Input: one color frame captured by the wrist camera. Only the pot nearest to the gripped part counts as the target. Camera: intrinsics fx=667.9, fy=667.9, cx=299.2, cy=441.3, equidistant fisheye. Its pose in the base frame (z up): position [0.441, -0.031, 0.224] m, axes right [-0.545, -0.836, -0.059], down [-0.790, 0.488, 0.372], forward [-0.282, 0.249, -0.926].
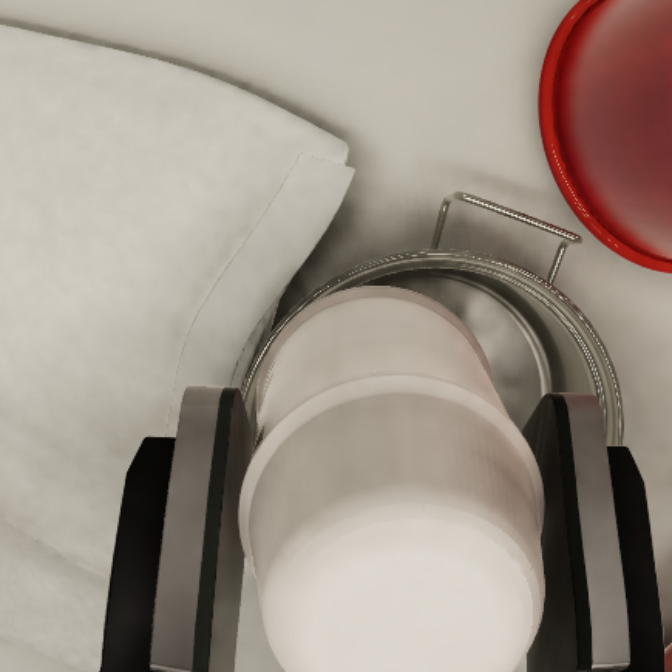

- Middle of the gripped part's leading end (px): (375, 403)
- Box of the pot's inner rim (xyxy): [242, 259, 618, 612]
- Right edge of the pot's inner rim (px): (617, 405)
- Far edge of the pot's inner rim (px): (470, 607)
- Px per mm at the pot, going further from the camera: 3.7
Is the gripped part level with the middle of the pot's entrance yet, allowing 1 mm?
No
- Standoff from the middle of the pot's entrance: 2.80 cm
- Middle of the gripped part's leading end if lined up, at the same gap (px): (453, 507)
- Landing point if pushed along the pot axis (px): (369, 365)
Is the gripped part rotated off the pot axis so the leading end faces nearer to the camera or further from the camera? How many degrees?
Further, 0.6°
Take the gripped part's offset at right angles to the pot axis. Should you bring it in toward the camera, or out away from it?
Out away from it
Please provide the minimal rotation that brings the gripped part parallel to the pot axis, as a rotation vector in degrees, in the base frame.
[0, -1, 0]
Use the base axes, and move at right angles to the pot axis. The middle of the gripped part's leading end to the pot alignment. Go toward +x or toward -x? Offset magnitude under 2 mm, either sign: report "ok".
-x
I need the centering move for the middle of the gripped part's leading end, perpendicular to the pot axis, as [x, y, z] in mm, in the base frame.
[-27.7, -2.3, 0.0]
